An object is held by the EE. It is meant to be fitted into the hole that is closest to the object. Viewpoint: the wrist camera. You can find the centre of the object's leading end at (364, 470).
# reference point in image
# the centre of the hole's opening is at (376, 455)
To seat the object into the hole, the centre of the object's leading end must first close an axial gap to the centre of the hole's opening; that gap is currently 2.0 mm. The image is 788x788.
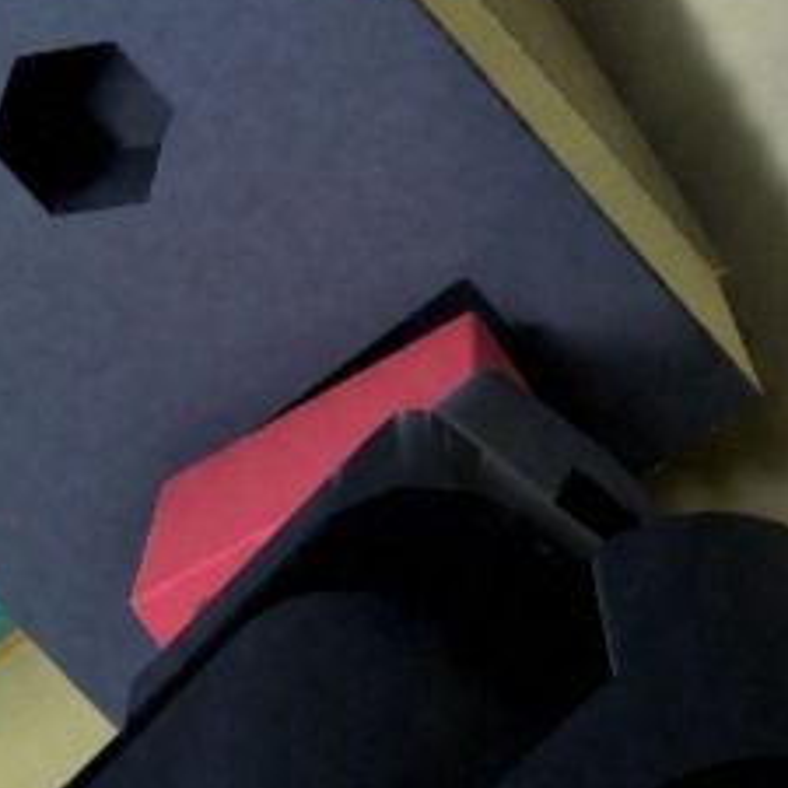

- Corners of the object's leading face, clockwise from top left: (159, 484), (474, 307), (576, 456), (260, 624)
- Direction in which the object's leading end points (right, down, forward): [0.15, -0.26, 0.95]
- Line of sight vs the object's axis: 28 degrees
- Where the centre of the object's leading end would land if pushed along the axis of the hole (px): (364, 459)
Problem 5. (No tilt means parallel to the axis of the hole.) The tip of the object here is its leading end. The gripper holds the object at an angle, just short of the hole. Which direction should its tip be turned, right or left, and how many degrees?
Left, 3 degrees
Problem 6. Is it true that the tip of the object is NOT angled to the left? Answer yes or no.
yes
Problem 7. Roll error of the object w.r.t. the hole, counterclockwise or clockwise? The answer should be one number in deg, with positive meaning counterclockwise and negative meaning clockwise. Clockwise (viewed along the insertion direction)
-6
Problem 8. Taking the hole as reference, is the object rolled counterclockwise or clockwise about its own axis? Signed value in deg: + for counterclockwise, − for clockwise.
-6
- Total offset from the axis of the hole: 1 mm
